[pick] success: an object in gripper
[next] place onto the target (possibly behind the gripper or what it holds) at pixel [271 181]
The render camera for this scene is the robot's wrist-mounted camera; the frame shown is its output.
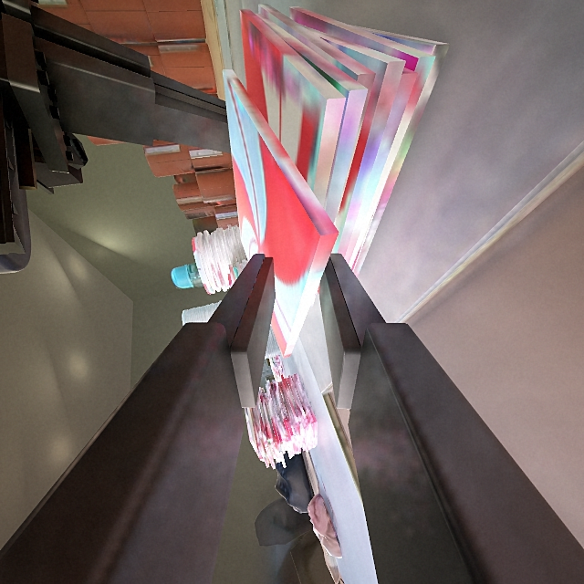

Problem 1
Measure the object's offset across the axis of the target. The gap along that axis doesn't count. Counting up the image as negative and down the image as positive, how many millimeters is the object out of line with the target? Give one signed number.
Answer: +26.3 mm
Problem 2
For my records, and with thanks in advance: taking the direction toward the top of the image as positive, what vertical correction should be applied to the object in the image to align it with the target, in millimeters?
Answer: +26.3 mm
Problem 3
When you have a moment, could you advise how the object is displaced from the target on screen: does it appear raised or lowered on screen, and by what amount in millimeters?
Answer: Lowered, 26.3 mm
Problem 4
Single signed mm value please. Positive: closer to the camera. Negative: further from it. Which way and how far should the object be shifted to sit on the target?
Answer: -9.6
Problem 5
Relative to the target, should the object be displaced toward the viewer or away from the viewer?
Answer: Away from the viewer
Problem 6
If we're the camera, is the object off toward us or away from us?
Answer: toward us
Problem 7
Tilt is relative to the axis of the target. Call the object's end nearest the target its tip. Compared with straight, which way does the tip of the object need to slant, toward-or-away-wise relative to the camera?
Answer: Toward the camera
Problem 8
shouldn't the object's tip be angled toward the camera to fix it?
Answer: yes
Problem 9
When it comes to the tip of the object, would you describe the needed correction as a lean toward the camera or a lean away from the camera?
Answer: Toward
